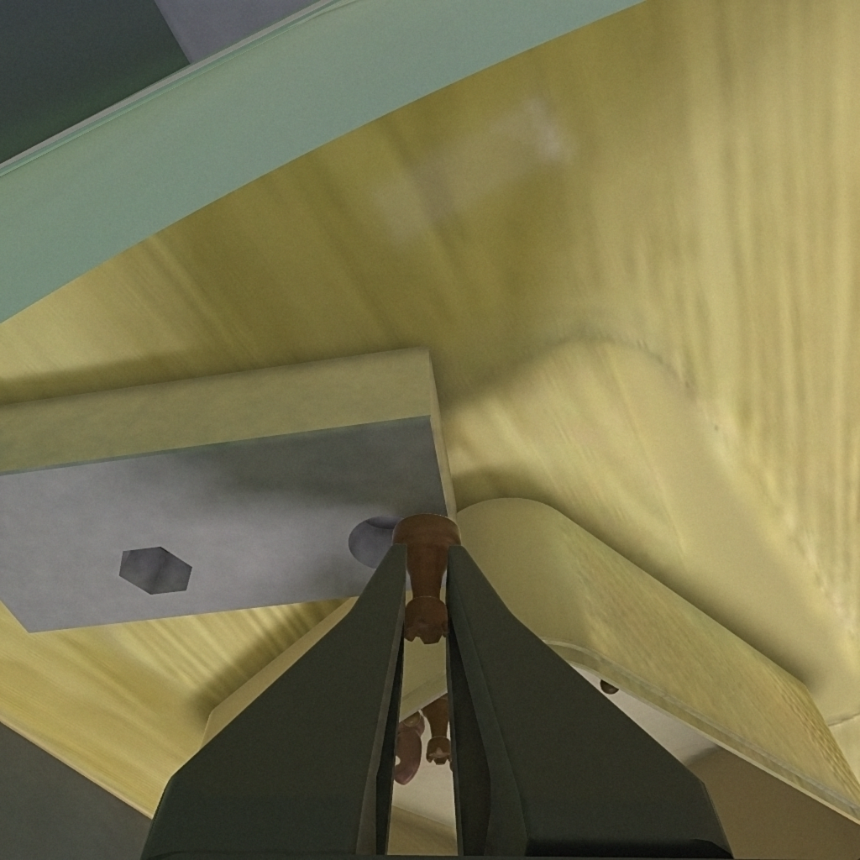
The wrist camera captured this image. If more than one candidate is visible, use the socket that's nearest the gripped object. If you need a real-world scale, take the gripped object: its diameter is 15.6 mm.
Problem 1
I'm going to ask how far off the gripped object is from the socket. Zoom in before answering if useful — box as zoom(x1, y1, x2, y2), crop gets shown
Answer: zoom(320, 410, 600, 690)
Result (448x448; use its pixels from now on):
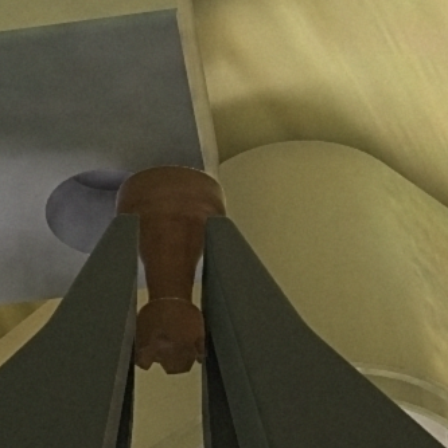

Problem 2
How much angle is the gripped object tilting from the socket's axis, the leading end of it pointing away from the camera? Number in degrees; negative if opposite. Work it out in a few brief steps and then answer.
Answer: If it were straight, the gripped object would be seen about 46° from end-on
It's seen about 55° from end-on
Its rear end leans 55 - 46 = 9° further from the camera, so its leading end points nearer to the camera
=> -9

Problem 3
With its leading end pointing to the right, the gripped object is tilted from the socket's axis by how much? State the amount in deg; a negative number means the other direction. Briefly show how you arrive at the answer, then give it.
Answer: Leading end at [170, 196]
20 mm back along its center line: [170, 324]
If it were straight, that would be at [173, 310]
The difference has a component of 2.2 px to the left
At about 7.81 px/mm, that's 2.2 / 7.81 = 0.3 mm
Its rear end leans asin(0.3 / 20) = 1° that way, so its leading end points to the right
=> 1

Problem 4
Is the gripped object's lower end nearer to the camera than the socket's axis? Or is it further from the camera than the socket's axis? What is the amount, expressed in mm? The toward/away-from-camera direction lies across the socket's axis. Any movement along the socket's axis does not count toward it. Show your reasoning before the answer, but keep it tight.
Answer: Leading end at [170, 196], socket at [108, 214]
Gap along the axis ≈ 8.0 mm
Pushed straight in, it lands at [170, 157]
Its miss has a component of 57.4 px nearer to the camera
Scale that way ≈ 4.66 px/mm
Offset = 57.4 / 4.66 = 12.3 mm
=> Nearer, 12.3 mm

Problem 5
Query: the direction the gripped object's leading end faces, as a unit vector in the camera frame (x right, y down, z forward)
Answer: [0.00, -0.72, 0.69]
